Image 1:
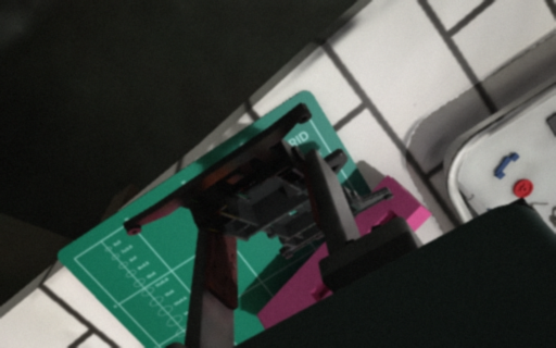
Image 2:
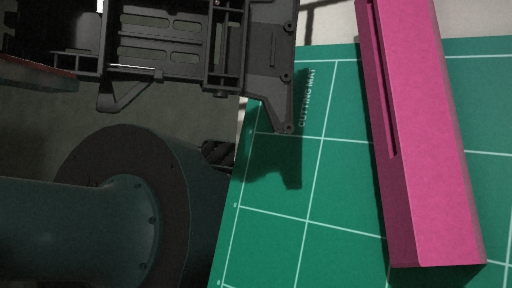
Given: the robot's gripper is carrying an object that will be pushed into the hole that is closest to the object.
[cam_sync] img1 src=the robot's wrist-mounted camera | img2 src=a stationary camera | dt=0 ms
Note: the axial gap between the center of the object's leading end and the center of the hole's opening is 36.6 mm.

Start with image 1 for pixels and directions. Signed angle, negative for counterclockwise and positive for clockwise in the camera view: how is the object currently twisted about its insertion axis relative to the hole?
15°
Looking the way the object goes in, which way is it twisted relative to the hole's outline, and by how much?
Clockwise, 15°
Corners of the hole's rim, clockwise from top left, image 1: (390, 208), (399, 217), (317, 303), (310, 292)
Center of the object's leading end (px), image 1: (337, 225)
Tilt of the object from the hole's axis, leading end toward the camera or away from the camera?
Away
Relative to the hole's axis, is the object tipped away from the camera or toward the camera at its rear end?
Toward
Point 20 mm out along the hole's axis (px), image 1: (339, 251)
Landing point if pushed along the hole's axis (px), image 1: (362, 237)
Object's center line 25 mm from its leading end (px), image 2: (246, 47)
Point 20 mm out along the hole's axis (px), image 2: (337, 73)
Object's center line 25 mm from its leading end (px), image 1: (323, 218)
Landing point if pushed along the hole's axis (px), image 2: (373, 50)
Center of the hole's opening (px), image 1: (353, 256)
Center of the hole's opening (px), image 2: (380, 71)
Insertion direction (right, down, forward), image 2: [1.00, -0.04, 0.02]
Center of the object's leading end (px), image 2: (297, 53)
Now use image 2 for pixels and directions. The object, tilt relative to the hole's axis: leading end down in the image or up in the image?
Down
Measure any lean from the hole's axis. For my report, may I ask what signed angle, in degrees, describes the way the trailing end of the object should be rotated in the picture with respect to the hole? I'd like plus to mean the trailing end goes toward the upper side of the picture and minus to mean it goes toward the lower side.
-8°
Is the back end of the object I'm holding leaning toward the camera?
Yes.
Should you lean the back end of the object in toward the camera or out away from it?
away
